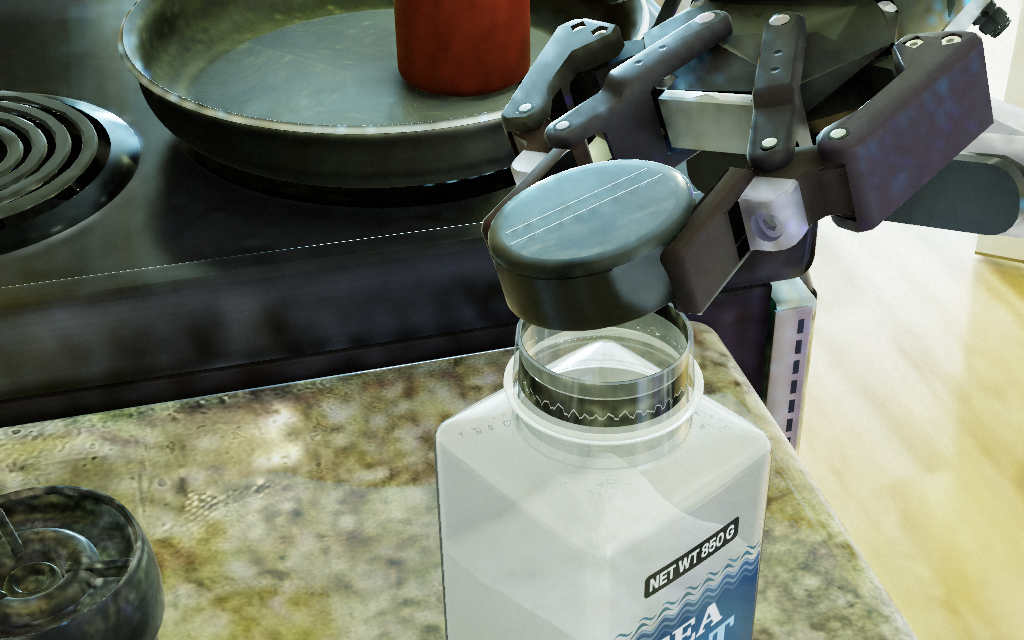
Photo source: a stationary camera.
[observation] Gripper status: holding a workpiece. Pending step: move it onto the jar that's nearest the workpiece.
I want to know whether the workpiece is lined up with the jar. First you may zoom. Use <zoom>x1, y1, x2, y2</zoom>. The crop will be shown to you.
<zoom>430, 100, 800, 470</zoom>
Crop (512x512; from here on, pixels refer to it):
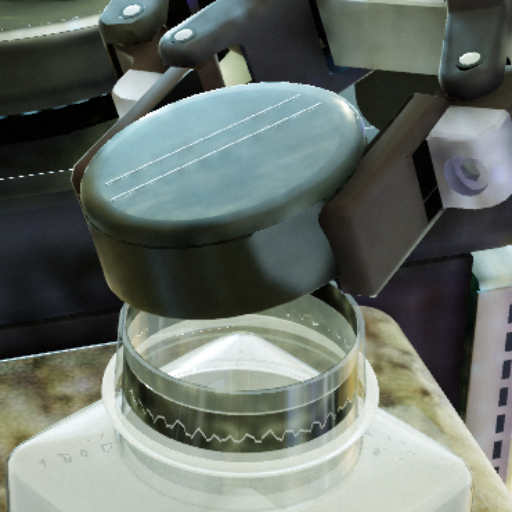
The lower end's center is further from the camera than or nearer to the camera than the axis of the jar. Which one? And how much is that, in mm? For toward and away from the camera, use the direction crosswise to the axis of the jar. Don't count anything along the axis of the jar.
Further, 0.2 mm
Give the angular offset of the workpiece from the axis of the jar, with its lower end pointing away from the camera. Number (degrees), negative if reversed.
0
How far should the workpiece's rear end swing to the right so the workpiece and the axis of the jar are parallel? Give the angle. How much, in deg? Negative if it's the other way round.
+14
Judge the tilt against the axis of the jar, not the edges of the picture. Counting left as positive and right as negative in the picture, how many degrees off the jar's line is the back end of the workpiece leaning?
14°
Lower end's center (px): (242, 238)
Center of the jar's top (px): (241, 321)
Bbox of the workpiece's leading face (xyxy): [104, 163, 382, 321]
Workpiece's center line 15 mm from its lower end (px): (224, 172)
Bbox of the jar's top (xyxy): [117, 255, 364, 395]
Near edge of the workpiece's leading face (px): (240, 317)
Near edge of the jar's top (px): (239, 395)
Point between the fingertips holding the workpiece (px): (207, 248)
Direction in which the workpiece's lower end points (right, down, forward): [0.26, 0.81, 0.52]
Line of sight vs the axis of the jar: 56°
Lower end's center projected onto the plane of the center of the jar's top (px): (240, 321)
